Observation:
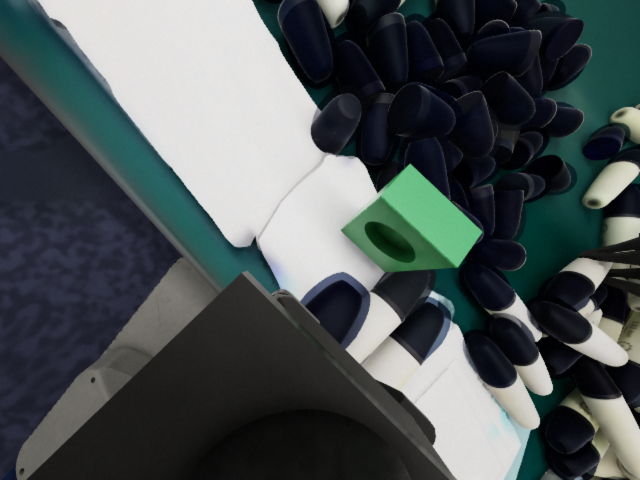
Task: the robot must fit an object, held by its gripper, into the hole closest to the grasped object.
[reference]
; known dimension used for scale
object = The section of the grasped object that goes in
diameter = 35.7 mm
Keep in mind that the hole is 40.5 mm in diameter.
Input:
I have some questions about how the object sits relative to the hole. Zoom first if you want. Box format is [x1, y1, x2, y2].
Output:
[300, 210, 470, 380]
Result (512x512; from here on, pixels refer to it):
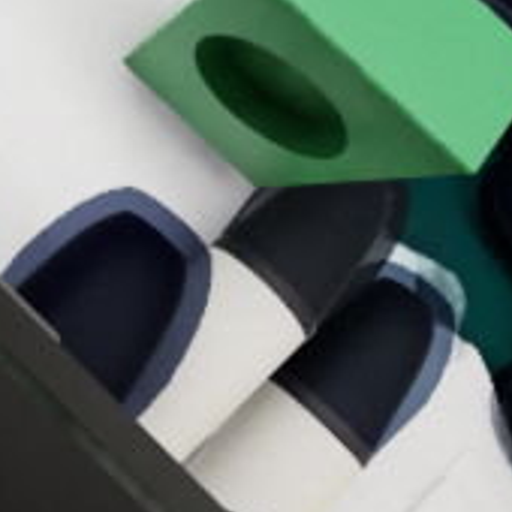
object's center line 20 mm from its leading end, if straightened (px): [113, 288]
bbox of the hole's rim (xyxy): [194, 34, 347, 159]
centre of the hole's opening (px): [265, 98]
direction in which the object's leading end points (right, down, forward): [0.67, -0.70, 0.26]
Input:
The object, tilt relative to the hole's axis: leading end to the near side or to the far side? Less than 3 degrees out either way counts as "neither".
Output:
neither
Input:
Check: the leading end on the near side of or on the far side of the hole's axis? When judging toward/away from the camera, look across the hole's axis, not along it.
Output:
far side
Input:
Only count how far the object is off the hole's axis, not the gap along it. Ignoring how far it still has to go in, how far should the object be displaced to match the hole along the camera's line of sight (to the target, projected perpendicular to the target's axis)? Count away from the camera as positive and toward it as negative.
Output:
-7 mm
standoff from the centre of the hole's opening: 35 mm
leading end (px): [170, 220]
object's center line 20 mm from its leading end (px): [113, 288]
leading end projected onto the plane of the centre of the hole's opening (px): [260, 110]
